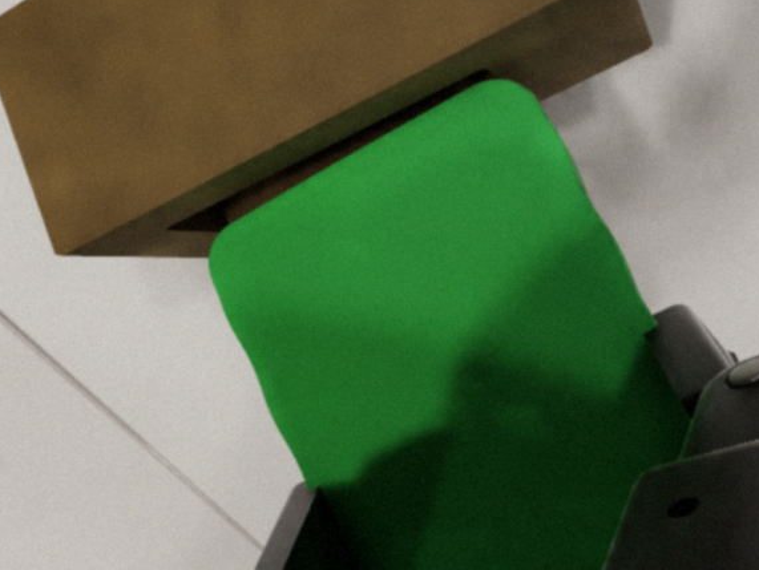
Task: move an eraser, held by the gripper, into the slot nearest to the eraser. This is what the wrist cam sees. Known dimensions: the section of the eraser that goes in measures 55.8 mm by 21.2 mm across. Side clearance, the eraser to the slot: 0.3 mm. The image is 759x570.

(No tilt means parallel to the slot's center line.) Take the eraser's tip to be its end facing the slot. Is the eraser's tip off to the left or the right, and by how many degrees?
The left, 4.5°

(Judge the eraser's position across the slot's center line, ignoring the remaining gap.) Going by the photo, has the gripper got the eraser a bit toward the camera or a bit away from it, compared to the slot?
A bit toward the camera, 3.0 mm.

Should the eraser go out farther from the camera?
Yes

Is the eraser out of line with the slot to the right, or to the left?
right

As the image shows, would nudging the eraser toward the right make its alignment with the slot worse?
Yes

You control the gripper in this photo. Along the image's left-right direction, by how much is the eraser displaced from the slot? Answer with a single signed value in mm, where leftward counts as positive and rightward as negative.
-3.3 mm
